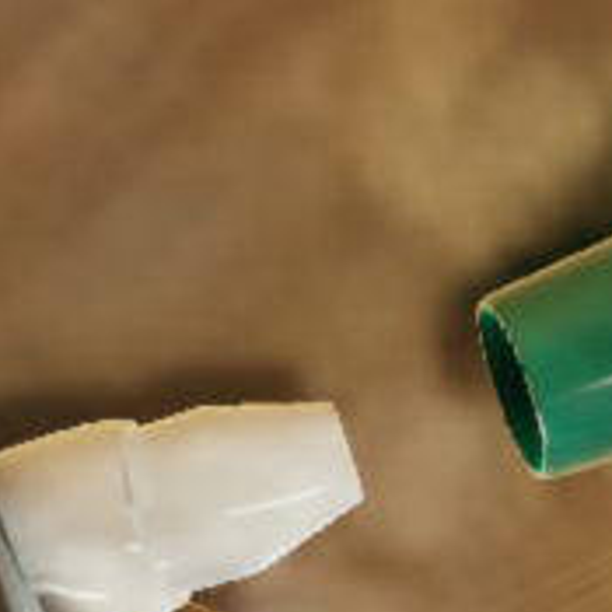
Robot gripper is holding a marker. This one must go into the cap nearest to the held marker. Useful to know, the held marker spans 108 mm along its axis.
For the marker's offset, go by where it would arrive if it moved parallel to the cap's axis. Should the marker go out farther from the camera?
Yes
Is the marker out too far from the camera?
No
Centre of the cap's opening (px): [510, 390]
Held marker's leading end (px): [348, 450]
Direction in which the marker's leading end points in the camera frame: [0.91, -0.33, -0.24]
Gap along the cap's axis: 14.7 mm
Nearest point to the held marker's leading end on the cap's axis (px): [348, 448]
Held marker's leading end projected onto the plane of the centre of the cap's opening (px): [517, 389]
